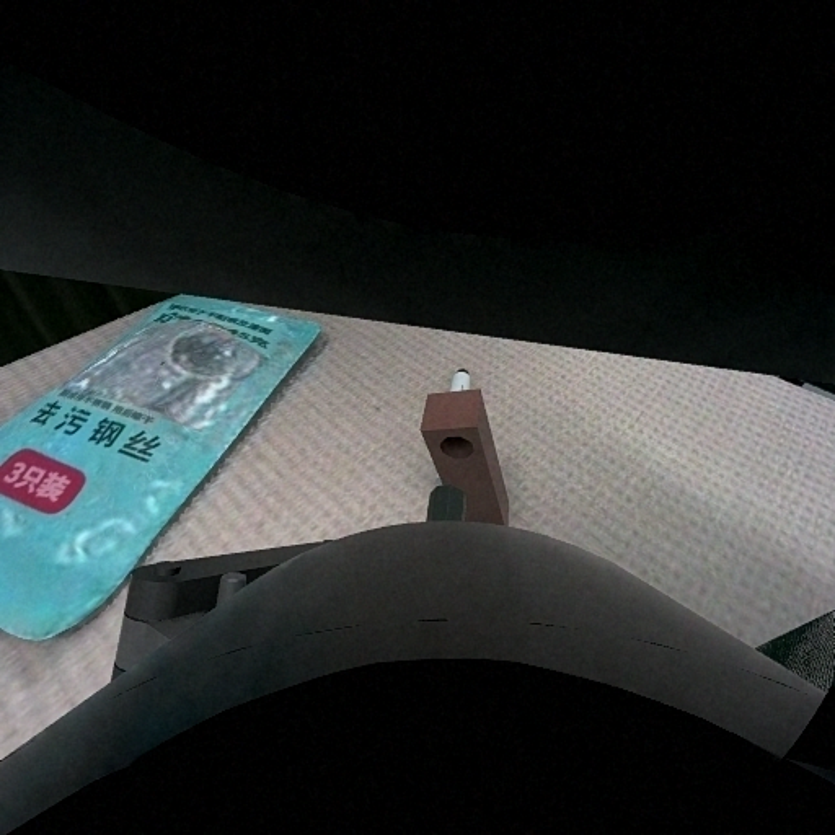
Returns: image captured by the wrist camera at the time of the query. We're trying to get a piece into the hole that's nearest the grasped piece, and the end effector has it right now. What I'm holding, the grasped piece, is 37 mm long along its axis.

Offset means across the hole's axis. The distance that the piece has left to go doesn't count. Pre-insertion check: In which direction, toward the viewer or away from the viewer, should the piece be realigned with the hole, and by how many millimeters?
Away from the viewer, 3.7 mm
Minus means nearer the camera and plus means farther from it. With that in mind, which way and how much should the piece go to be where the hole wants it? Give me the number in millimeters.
+3.7 mm
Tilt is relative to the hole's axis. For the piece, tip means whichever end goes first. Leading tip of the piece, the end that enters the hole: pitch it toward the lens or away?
Toward the lens
